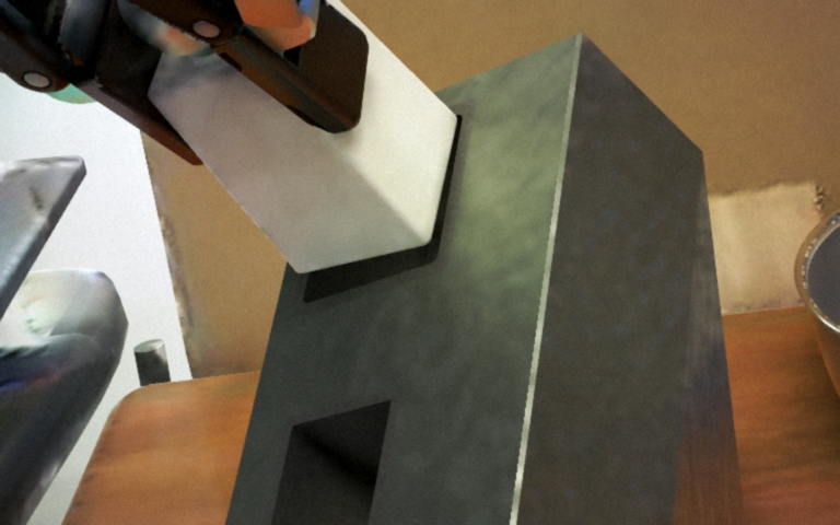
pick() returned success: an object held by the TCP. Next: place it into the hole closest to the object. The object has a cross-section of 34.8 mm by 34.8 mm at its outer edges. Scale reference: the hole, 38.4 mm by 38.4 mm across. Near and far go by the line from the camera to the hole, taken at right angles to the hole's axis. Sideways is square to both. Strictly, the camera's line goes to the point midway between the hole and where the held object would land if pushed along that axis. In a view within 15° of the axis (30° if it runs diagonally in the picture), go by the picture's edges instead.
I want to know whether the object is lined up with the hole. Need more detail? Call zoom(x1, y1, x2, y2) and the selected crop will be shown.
zoom(170, 50, 560, 440)
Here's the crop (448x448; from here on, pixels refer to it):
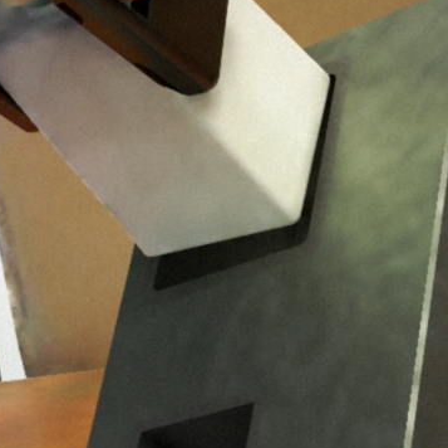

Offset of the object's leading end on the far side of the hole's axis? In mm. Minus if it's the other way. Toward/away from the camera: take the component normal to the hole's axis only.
-0.6

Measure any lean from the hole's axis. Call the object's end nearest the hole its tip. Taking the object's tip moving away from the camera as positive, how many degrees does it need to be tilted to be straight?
-3°

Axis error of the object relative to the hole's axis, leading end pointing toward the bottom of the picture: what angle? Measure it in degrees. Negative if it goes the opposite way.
7

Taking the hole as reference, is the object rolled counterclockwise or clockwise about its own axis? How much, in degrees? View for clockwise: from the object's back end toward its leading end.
0°

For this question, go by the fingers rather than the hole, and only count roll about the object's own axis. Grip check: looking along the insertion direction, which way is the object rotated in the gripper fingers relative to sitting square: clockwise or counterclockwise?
Counterclockwise

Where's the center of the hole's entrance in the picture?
(244, 182)

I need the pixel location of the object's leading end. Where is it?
(240, 168)

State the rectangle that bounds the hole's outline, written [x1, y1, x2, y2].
[151, 71, 337, 293]

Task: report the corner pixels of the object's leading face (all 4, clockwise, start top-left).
(185, 117), (333, 75), (301, 224), (145, 260)

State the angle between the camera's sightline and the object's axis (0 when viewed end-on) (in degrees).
53°

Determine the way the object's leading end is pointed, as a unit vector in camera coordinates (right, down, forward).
[0.53, 0.56, 0.63]

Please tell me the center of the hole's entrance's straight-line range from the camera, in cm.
36.1 cm

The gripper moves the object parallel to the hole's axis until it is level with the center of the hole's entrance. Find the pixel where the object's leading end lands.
(251, 176)

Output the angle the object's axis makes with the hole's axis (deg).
8°
